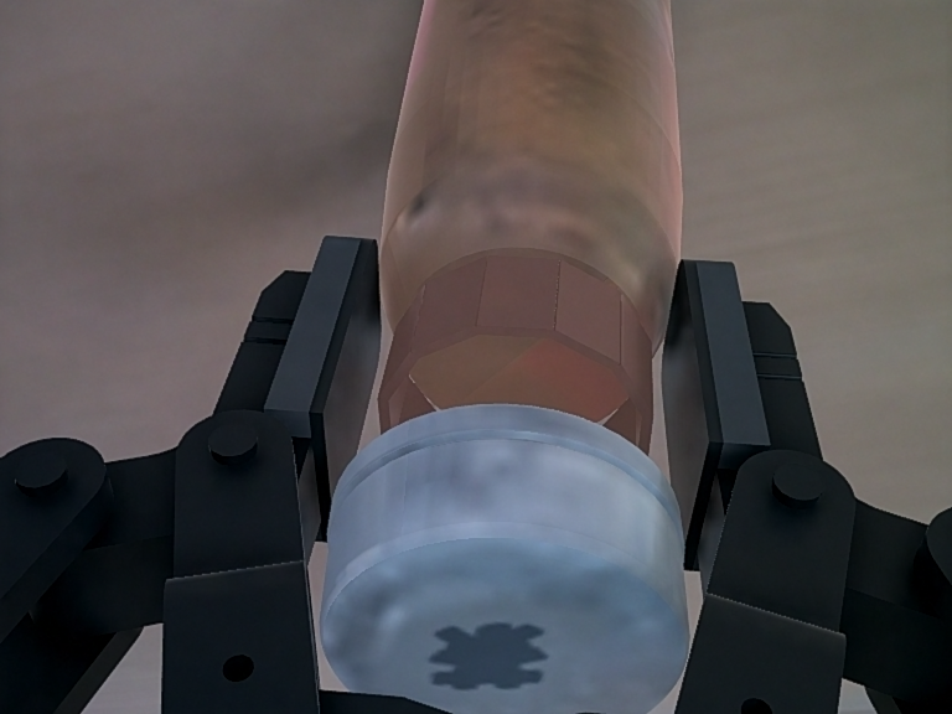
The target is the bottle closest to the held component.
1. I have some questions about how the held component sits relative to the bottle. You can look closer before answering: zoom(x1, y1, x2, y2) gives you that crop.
zoom(200, 124, 790, 714)
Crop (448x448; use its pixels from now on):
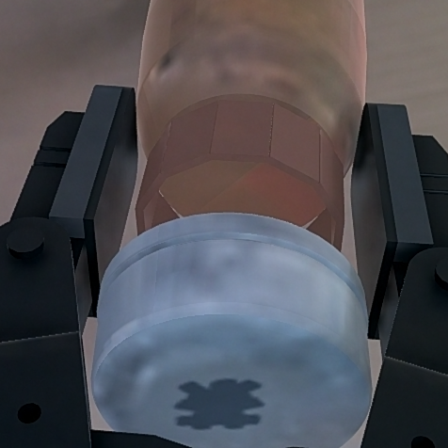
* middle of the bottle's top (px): (238, 235)
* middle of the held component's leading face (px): (231, 307)
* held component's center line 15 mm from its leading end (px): (227, 390)
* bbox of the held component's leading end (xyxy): [100, 210, 365, 385]
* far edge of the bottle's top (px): (229, 304)
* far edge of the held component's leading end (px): (221, 384)
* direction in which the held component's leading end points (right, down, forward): [0.06, -0.65, 0.76]
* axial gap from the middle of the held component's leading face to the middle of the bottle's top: 13.7 mm
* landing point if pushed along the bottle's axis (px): (239, 245)
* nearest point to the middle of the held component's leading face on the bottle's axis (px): (230, 297)
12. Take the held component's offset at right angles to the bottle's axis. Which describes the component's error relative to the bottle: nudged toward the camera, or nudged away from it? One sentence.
It's nudged away from the camera.
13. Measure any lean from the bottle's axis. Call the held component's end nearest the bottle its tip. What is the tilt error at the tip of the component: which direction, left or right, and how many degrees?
Left, 3°
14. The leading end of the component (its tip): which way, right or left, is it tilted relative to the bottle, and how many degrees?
Left, 3°
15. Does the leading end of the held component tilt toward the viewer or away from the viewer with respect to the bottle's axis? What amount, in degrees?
0°
